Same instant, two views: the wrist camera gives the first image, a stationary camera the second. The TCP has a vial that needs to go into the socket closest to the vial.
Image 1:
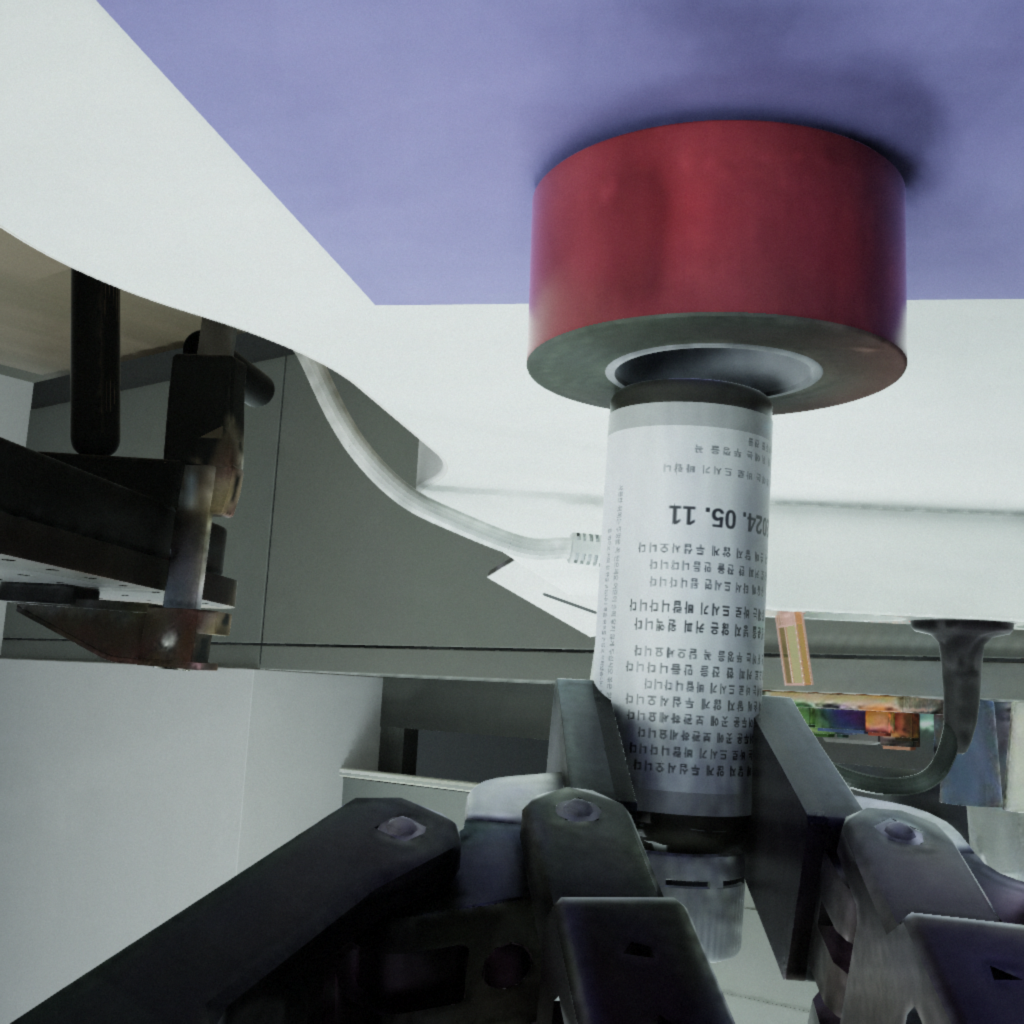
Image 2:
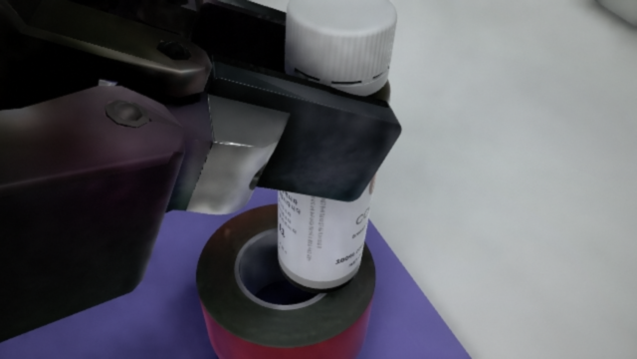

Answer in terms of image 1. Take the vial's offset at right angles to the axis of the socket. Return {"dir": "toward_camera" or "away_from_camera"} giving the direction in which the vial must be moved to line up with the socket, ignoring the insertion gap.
{"dir": "toward_camera"}

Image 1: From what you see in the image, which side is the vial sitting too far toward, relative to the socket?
The left

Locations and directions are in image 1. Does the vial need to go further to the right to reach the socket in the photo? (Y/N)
Y

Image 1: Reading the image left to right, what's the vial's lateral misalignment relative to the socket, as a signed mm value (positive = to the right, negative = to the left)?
-2.9 mm
